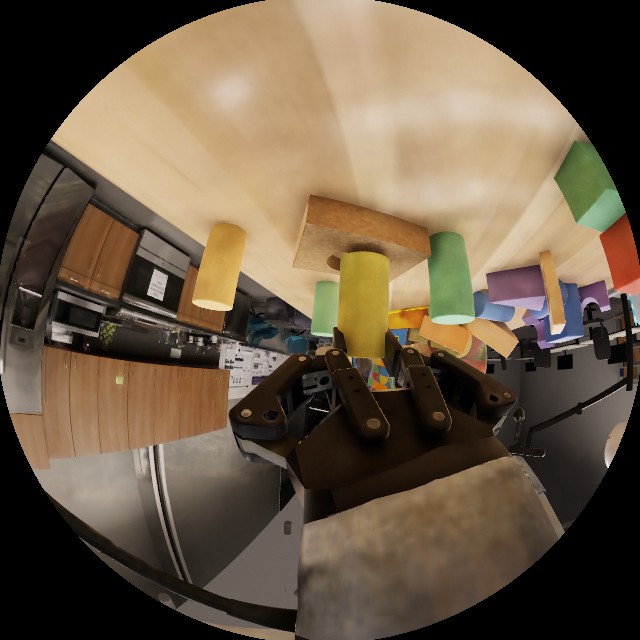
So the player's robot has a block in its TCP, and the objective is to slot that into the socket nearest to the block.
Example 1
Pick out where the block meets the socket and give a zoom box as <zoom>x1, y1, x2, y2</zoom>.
<zoom>250, 200, 470, 420</zoom>
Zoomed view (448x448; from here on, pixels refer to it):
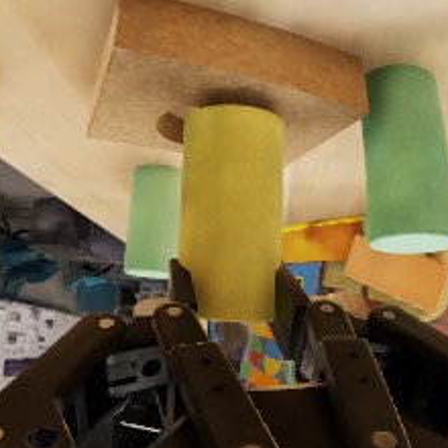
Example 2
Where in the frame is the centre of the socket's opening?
(202, 129)
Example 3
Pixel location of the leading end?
(234, 121)
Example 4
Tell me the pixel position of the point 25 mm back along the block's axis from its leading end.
(232, 185)
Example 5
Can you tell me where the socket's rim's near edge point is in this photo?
(201, 106)
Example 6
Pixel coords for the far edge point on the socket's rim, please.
(203, 147)
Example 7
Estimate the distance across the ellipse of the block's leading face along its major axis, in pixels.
99
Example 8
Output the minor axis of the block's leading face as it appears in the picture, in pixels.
33
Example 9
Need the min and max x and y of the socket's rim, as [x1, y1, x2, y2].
[155, 107, 248, 147]
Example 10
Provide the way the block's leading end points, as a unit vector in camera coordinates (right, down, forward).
[0.07, -1.00, 0.06]
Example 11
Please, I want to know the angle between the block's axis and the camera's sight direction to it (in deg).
71
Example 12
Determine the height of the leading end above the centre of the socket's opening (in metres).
0.0049
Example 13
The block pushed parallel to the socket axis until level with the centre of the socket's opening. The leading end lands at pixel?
(234, 110)
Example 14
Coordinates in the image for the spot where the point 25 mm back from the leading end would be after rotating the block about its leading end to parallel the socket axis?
(232, 182)
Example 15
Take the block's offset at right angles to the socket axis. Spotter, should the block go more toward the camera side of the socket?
No
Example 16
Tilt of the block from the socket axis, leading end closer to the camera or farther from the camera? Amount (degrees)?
8° closer
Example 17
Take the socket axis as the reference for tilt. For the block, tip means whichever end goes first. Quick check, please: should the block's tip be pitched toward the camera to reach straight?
No
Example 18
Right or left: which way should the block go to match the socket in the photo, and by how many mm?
Left, 12.8 mm
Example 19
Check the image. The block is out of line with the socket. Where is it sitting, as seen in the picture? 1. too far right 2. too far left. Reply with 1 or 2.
1
